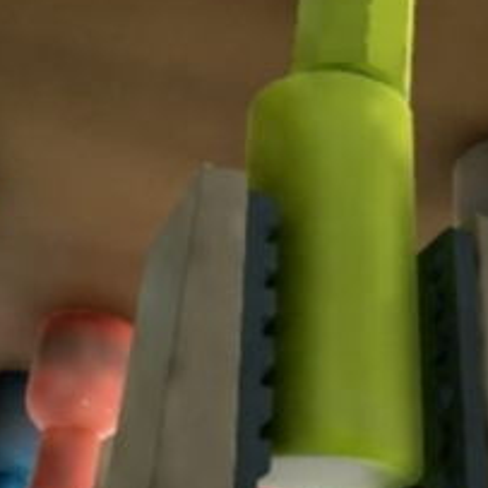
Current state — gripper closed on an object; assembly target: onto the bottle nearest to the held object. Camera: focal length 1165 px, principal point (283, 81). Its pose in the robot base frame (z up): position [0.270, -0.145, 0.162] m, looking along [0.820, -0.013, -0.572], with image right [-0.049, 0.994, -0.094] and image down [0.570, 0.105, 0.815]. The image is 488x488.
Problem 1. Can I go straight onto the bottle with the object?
No. Swing the object's tail end 3° left and 3° to the near side, pivoting on its leading end. Move the object 1.9 mm right and 1.6 mm to the far side. Then guide it straight on.
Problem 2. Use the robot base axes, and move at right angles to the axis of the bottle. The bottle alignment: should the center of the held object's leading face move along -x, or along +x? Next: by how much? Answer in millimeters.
1.5 mm +x
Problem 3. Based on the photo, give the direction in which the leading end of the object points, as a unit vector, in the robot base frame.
[-0.06, -0.06, -1.00]
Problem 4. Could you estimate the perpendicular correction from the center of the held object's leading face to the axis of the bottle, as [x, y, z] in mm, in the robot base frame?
[1.5, 2.0, 0.0]
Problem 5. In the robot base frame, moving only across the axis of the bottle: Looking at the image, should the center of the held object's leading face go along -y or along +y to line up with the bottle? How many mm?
2.0 mm +y
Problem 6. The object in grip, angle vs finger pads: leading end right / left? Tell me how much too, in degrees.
0°
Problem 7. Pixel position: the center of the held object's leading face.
(329, 110)
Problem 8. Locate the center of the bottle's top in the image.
(349, 96)
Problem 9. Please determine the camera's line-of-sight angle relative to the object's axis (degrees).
60
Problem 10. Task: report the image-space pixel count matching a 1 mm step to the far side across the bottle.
5.4
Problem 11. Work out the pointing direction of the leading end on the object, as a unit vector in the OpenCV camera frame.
[0.04, -0.85, 0.52]
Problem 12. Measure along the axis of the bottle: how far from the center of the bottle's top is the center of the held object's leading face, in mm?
3.1 mm
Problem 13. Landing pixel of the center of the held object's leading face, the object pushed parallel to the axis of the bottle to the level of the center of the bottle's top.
(332, 86)
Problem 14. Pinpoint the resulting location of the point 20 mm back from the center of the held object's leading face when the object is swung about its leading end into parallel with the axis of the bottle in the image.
(314, 289)
